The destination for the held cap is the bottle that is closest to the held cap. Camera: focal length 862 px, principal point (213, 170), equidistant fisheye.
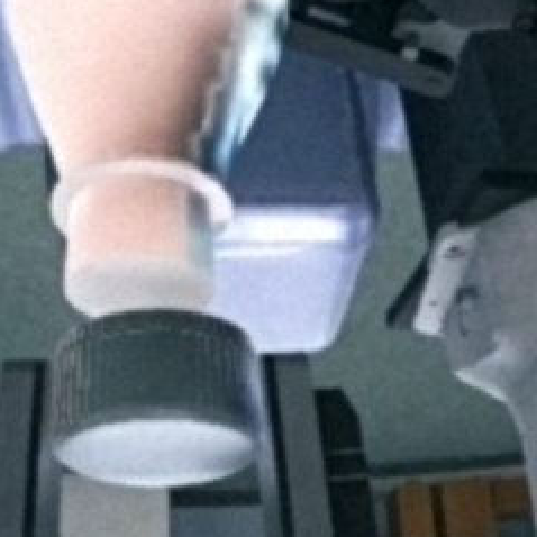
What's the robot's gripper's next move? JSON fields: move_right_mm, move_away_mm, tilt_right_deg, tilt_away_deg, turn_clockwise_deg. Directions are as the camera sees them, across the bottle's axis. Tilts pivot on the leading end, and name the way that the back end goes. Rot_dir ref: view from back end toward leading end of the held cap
{"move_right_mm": -2.8, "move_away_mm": 0.7, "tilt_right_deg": -1, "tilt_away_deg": 3, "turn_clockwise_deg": 0}
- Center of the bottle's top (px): (139, 293)
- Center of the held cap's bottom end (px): (156, 355)
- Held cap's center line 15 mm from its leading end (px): (158, 443)
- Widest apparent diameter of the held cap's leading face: 202 px
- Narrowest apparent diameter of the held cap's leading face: 89 px
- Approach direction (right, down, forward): [-0.03, -0.81, 0.58]
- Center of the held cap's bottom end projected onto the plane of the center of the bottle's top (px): (156, 291)
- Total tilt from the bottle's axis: 3 degrees
